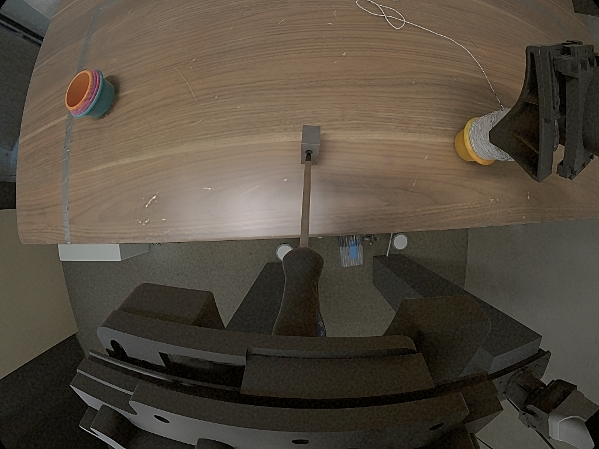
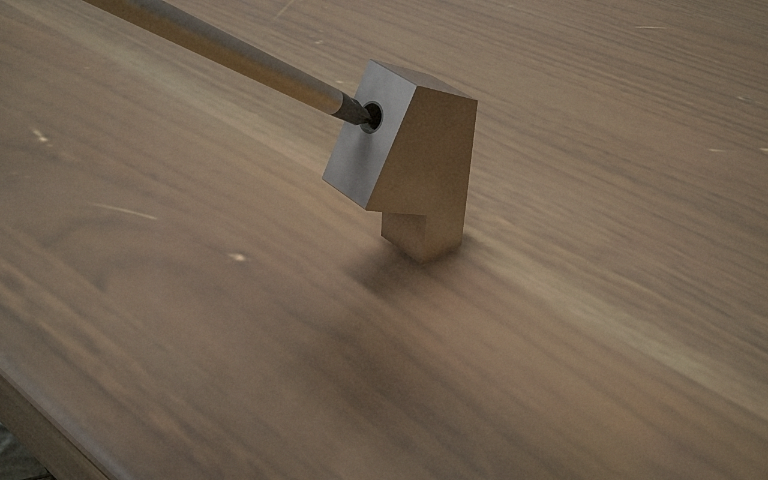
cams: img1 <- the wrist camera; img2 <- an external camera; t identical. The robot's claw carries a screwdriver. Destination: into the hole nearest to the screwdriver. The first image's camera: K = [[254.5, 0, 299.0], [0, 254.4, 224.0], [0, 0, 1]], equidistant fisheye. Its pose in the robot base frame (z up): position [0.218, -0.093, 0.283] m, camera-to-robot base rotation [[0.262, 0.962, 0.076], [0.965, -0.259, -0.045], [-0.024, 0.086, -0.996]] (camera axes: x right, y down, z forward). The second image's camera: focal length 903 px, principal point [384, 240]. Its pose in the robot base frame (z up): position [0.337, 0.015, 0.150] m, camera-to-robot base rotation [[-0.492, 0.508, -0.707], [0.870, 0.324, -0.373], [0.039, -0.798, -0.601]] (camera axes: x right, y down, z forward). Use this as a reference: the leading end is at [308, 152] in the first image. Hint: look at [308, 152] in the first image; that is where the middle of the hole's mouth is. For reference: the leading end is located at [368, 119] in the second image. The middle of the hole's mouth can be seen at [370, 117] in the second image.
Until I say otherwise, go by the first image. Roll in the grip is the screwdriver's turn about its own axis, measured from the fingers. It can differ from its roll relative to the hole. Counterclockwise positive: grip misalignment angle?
-10°
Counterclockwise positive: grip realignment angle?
+10°
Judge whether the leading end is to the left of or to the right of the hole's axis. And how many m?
0.000 m
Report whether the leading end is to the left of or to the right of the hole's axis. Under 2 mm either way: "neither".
neither
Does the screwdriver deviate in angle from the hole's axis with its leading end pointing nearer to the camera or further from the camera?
Further
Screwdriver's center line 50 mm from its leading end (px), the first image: [306, 193]
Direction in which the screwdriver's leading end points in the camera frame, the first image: [0.06, -0.85, 0.53]
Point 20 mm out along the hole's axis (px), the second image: [310, 105]
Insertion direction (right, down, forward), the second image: [0.65, 0.02, 0.76]
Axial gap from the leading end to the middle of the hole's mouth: 0.000 m
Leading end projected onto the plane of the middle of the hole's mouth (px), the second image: [369, 119]
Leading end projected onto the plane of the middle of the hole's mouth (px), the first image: [308, 152]
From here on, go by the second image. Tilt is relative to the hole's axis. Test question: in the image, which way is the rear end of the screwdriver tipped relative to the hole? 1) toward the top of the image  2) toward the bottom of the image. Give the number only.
1
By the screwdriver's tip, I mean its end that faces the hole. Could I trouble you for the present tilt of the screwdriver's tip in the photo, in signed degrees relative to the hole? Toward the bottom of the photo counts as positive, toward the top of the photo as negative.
+9°
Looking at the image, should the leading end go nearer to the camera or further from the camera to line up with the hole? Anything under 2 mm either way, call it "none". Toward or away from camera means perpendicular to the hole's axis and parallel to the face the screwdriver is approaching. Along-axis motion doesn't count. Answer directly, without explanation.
none
